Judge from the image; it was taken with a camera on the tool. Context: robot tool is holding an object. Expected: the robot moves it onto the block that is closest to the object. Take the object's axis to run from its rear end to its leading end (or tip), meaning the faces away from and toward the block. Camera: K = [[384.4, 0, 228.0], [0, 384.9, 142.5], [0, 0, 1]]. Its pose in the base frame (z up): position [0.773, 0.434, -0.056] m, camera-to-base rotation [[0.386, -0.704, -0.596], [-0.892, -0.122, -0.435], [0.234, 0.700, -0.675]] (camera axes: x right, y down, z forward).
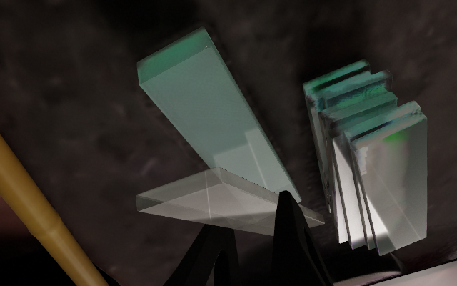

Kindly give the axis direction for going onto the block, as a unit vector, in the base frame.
[0.00, 0.00, -1.00]

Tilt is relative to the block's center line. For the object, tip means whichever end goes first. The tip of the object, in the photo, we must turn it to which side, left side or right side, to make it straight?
left

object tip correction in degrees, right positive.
-7

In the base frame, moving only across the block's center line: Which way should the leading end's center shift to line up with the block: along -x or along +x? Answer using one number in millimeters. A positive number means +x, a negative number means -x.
-2.7

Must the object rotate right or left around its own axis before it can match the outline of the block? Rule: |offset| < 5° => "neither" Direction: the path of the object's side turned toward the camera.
Right

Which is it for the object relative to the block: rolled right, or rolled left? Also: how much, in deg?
Left, 7°

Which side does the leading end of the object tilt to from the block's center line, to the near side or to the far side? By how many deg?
Near side, 20°

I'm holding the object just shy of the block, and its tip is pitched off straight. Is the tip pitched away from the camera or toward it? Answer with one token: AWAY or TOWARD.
TOWARD

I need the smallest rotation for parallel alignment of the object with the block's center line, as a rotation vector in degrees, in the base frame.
[-6, 20, 0]

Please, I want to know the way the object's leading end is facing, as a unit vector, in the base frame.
[0.34, 0.11, -0.93]

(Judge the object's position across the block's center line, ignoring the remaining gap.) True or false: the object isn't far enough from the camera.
True

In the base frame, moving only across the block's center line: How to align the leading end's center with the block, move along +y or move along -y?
-y
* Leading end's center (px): (256, 207)
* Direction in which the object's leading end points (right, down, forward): [-0.19, -0.91, 0.38]
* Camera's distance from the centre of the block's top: 18.1 cm
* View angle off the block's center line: 50°
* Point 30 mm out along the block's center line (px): (257, 208)
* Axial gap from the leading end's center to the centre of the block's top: 32.0 mm
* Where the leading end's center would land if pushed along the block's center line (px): (236, 151)
